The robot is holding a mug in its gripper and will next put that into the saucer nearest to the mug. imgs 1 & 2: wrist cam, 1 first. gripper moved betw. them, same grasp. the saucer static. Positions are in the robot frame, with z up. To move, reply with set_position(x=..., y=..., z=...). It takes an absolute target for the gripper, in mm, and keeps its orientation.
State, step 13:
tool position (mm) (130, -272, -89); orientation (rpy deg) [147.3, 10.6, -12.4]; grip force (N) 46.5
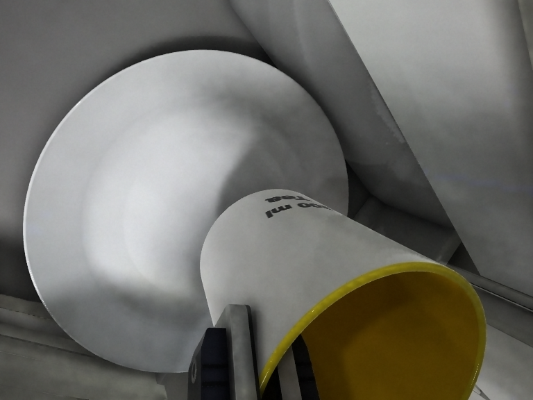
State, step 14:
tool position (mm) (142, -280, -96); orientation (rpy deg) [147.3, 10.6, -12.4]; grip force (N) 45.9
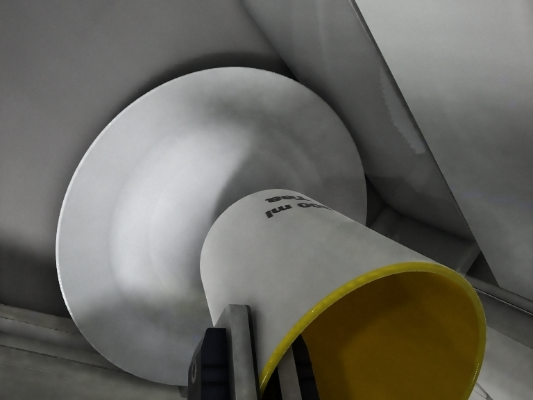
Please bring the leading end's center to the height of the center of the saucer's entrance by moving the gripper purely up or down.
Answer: set_position(x=142, y=-280, z=-108)
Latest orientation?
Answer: [147.3, 10.6, -12.4]
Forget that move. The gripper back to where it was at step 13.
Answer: set_position(x=130, y=-272, z=-89)
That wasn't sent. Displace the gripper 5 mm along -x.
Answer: set_position(x=137, y=-280, z=-96)
